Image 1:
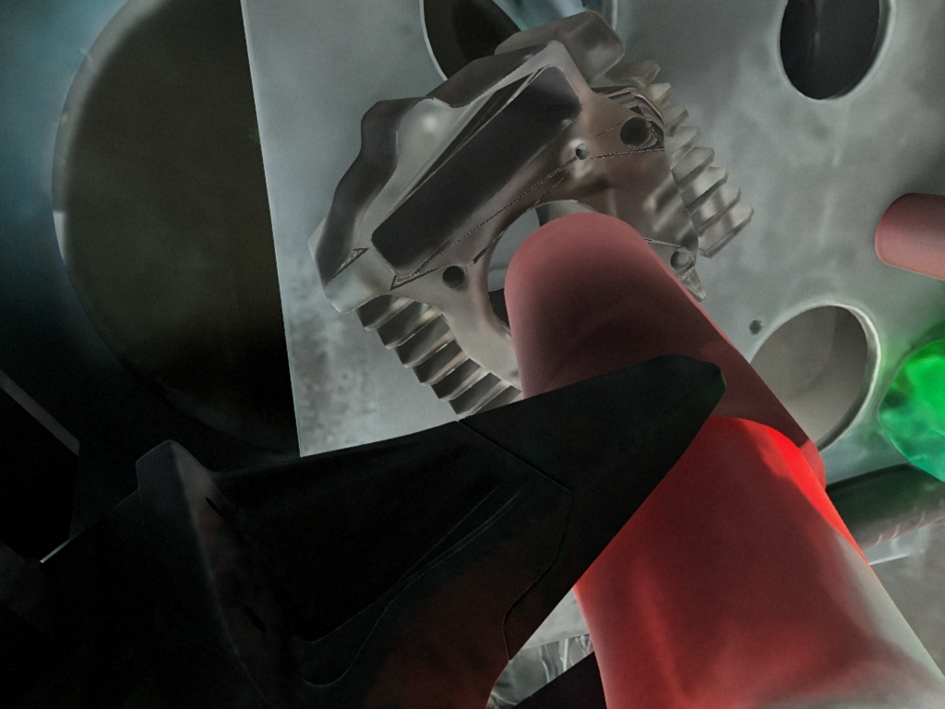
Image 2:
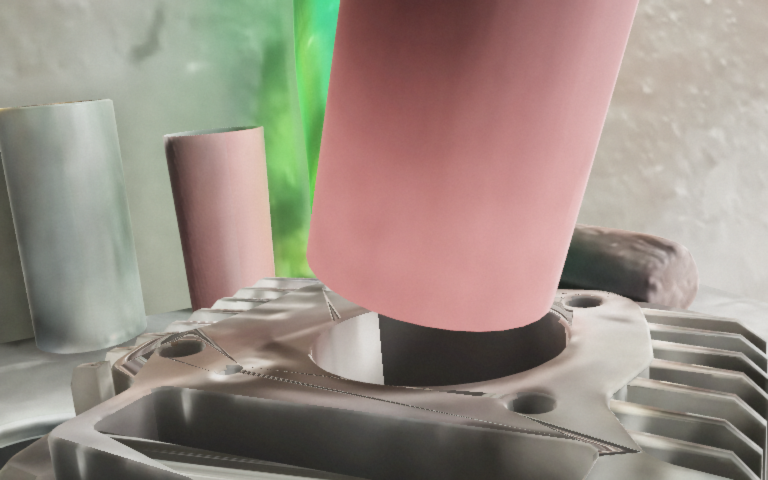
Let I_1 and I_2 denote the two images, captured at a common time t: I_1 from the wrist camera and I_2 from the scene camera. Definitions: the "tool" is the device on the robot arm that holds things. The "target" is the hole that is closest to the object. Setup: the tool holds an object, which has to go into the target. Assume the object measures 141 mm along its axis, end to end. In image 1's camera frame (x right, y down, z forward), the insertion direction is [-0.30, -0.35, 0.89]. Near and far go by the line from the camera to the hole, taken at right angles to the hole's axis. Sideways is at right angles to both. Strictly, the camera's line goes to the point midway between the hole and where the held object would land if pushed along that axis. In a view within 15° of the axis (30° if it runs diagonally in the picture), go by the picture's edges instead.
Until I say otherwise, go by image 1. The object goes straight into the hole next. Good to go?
Not yet. Tilt the object's tail end 15.2 degrees up in the image and 8.3 degrees farther from the camera, pivoting on its leading end. Shift the object 1 mm down in the image and 1 mm closer to the camera. Then slide it straight in.
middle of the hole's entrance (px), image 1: (558, 277)
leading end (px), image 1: (579, 286)
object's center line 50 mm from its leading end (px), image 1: (620, 373)
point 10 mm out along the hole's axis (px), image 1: (572, 285)
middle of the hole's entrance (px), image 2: (438, 334)
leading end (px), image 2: (429, 269)
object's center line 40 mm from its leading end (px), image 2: (474, 53)
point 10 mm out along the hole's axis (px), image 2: (434, 283)
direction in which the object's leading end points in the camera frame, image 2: [-0.17, 0.92, 0.37]
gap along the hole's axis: 12 mm
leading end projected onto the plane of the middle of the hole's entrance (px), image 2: (434, 333)
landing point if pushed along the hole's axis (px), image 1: (562, 276)
